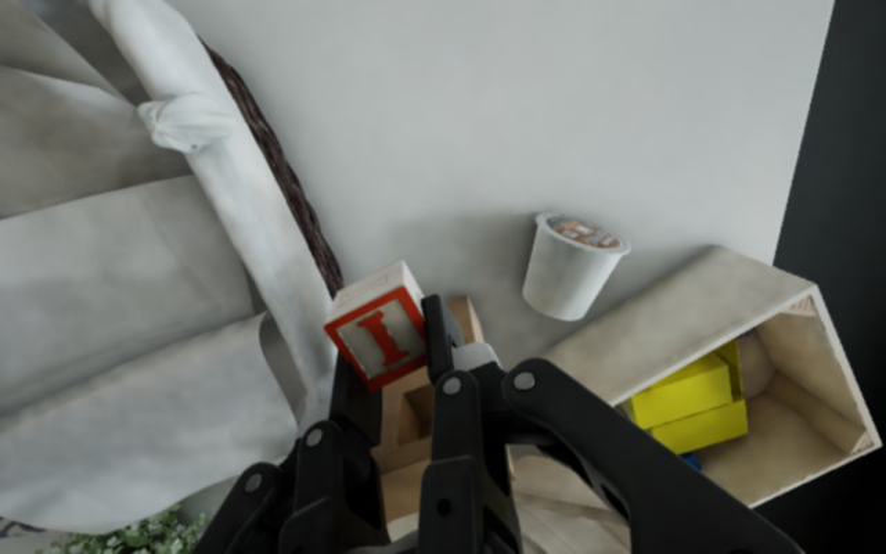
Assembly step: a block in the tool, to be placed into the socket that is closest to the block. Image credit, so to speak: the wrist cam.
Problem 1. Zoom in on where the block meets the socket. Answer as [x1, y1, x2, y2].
[290, 140, 580, 430]
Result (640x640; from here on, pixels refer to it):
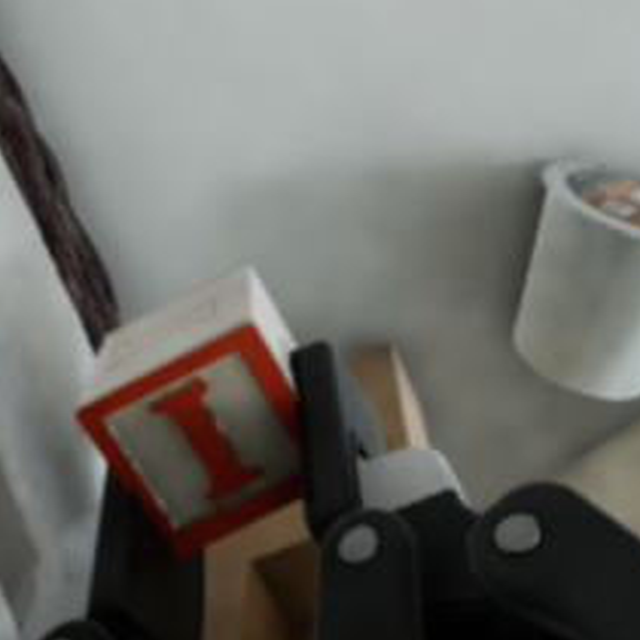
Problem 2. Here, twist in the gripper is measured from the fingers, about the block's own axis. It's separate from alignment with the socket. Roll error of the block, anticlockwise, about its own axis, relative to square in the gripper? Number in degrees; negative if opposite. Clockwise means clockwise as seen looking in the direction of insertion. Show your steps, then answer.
Across its leading end, its midline runs from [180, 508] to [332, 431]
Square in the fingers, that would run from [182, 501] to [332, 437]
So it's rolled about 7° anticlockwise
=> 7
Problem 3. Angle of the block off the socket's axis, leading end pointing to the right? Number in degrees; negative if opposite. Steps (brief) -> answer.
Leading end at [256, 470]
20 mm back along its center line: [198, 376]
If it were straight, that would be at [203, 373]
The difference has a component of 6.1 px to the left
At about 6.21 px/mm, that's 6.1 / 6.21 = 1.0 mm
Its back end leans asin(1.0 / 20) = 3° that way, so its leading end points to the right
=> 3
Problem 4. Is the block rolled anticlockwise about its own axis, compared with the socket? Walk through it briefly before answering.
Across its leading end, its midline runs from [180, 508] to [332, 431]
Matched to the socket, that would run from [181, 503] to [332, 436]
So it's rolled about 6° anticlockwise
=> yes
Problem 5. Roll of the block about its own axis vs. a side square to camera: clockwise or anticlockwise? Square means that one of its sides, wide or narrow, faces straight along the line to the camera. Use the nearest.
clockwise
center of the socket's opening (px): [317, 587]
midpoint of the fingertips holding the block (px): [244, 417]
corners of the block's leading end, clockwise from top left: [185, 463], [323, 394], [343, 478], [175, 561]
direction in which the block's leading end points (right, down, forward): [0.44, 0.83, 0.34]
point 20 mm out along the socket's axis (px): [271, 502]
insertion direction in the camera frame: [0.40, 0.85, 0.34]
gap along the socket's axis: 26.9 mm
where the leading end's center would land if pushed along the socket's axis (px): [319, 586]
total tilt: 3 degrees
